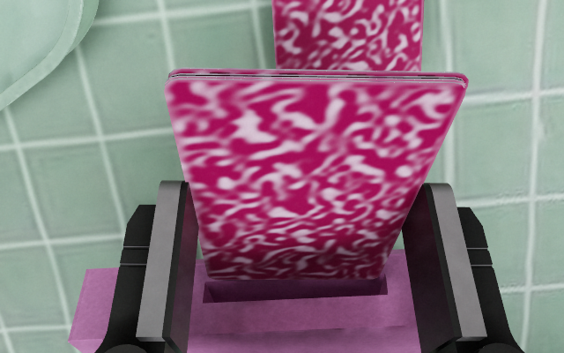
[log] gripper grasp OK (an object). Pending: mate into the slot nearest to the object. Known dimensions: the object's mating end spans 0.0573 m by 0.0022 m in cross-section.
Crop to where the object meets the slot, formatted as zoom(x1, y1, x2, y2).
zoom(130, 0, 480, 350)
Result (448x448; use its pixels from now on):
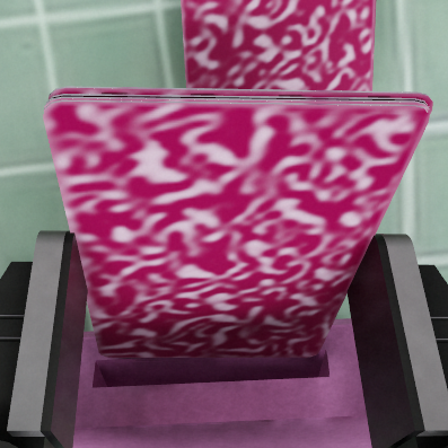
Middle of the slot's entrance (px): (210, 368)
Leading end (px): (209, 354)
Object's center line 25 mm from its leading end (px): (215, 308)
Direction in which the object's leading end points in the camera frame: [-0.03, 0.60, 0.80]
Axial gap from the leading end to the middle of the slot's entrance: 4.1 mm
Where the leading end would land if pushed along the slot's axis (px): (209, 360)
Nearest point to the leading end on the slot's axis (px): (209, 361)
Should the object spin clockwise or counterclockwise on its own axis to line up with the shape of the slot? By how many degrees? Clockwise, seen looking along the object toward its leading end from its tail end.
1° counterclockwise
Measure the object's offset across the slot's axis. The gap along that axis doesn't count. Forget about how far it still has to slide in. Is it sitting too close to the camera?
No
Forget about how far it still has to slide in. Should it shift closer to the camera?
Yes
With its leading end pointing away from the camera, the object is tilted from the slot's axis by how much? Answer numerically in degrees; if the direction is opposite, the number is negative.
1
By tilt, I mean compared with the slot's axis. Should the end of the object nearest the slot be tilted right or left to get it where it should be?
right
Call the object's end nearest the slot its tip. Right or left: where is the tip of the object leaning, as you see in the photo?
left
